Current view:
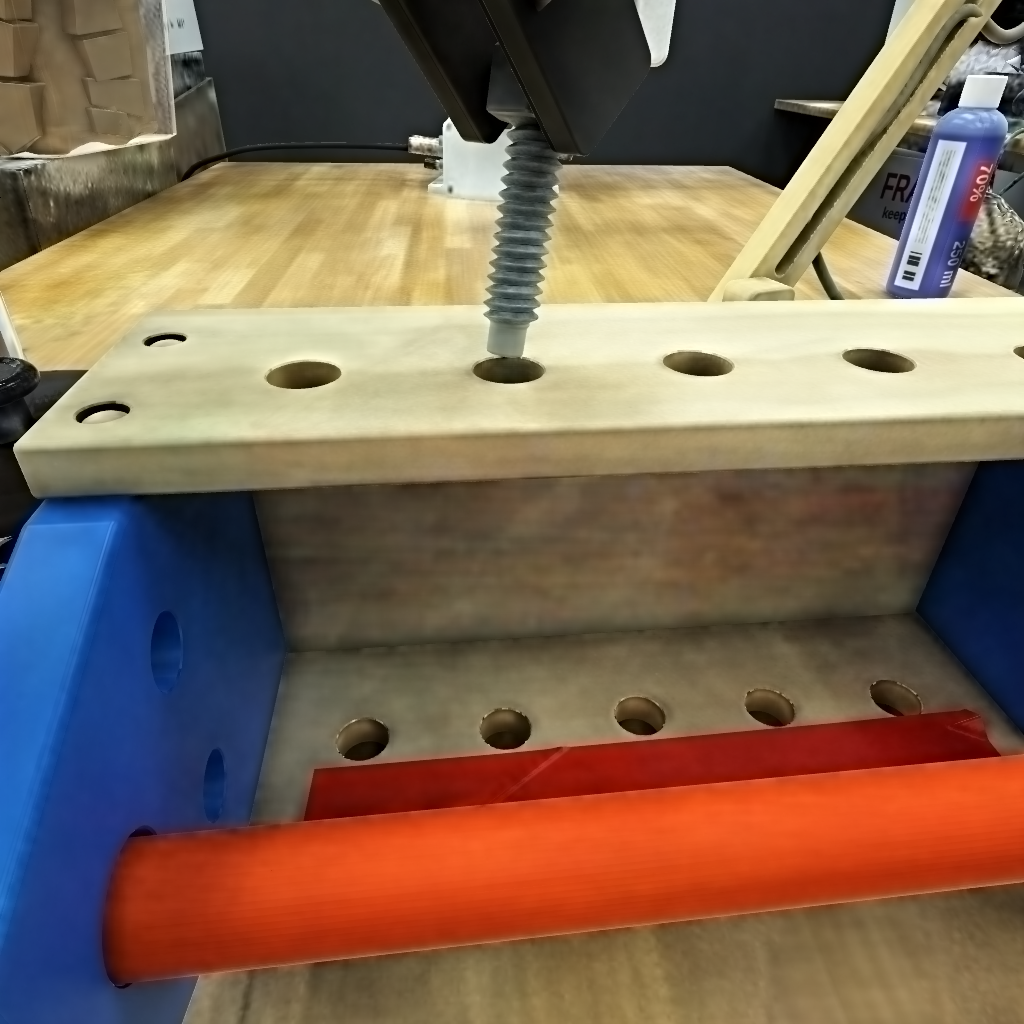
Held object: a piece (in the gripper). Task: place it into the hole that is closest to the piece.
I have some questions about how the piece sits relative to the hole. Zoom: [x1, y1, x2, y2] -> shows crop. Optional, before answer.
[300, 170, 600, 470]
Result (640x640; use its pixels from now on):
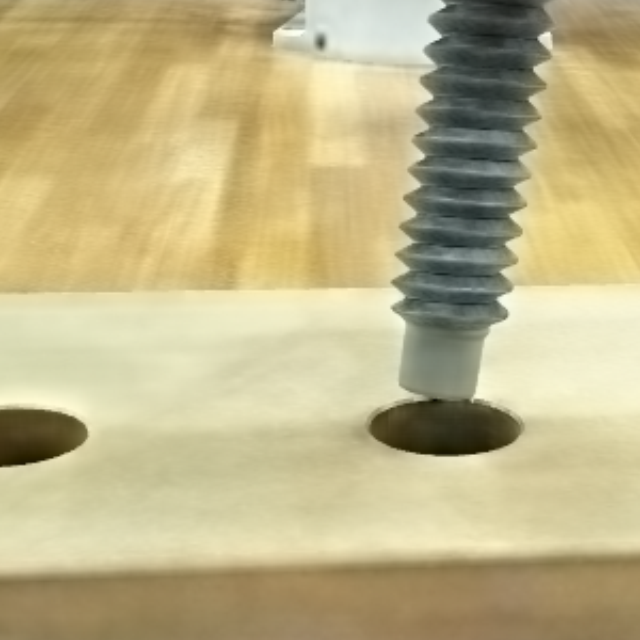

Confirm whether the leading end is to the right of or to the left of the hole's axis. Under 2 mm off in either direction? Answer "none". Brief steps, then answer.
Leading end at x=435, y=393, hole at x=445, y=424
Gap along the axis ≈ 3.7 mm
Pushed straight in, it lands at x=435, y=430
Its miss has a component of 9.5 px to the left
Scale that way ≈ 10.54 px/mm
Offset = 9.5 / 10.54 = 0.9 mm
Answer: none

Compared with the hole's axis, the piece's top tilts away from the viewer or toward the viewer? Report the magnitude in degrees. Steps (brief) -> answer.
If it were straight, the piece would be seen about 69° from end-on
It's seen about 81° from end-on
Its top leans 81 - 69 = 12° away from the viewer, so its leading end points toward the viewer
Answer: away, 12°

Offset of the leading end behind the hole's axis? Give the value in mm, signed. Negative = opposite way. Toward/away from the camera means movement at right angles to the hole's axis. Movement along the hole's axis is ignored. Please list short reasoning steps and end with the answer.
Leading end at x=435, y=393, hole at x=445, y=424
Gap along the axis ≈ 3.7 mm
Pushed straight in, it lands at x=435, y=430
Its miss has a component of 6.1 px toward the viewer
Scale that way ≈ 4.05 px/mm
Offset = 6.1 / 4.05 = 1.5 mm
Answer: -1.5

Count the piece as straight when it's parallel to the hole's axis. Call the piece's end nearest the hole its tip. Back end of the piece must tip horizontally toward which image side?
Left

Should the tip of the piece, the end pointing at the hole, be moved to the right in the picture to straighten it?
Yes
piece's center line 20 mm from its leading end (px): x=470, y=166
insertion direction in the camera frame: [-0.02, 0.83, 0.55]
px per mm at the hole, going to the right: 10.5
